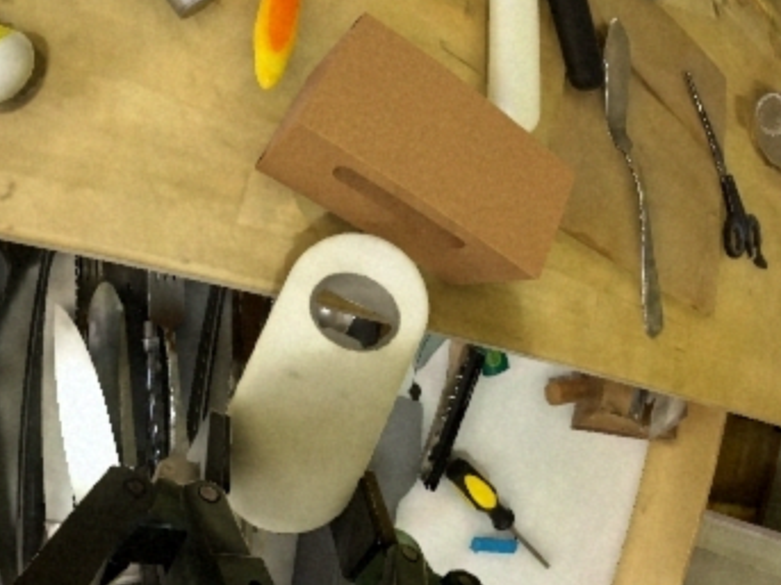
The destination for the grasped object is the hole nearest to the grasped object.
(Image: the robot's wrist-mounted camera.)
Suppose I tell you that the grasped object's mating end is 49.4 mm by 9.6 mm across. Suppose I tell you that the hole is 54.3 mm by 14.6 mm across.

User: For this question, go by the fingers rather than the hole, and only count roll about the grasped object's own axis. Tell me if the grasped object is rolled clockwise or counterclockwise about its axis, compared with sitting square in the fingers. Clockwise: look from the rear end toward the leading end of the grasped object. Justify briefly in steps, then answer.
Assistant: Across its leading end, its midline runs from (363, 230) to (407, 252)
Square in the fingers, that would run from (365, 229) to (405, 253)
So it's rolled about 13° counterclockwise
Answer: Counterclockwise
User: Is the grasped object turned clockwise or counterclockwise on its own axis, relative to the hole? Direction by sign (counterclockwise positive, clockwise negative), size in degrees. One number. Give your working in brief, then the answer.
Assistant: Across its leading end, its midline runs from (363, 230) to (407, 252)
Matched to the hole, that would run from (365, 229) to (405, 253)
So it's rolled about 14° counterclockwise
Answer: 14
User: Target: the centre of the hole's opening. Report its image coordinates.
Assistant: (400, 209)
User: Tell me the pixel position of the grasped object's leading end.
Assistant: (385, 241)
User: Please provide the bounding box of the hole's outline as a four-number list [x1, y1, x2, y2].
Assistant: [332, 166, 465, 248]
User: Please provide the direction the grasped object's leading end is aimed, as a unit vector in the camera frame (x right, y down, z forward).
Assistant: [0.40, -0.91, 0.11]
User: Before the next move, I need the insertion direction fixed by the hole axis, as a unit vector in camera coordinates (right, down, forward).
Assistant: [0.40, -0.91, 0.10]
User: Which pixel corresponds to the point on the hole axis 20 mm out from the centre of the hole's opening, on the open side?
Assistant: (377, 259)
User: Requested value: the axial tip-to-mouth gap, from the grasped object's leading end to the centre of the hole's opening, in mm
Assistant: 12.0
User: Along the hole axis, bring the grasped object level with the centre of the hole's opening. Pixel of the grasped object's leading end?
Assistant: (399, 212)
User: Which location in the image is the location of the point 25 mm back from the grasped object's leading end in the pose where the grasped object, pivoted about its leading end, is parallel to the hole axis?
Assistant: (355, 306)
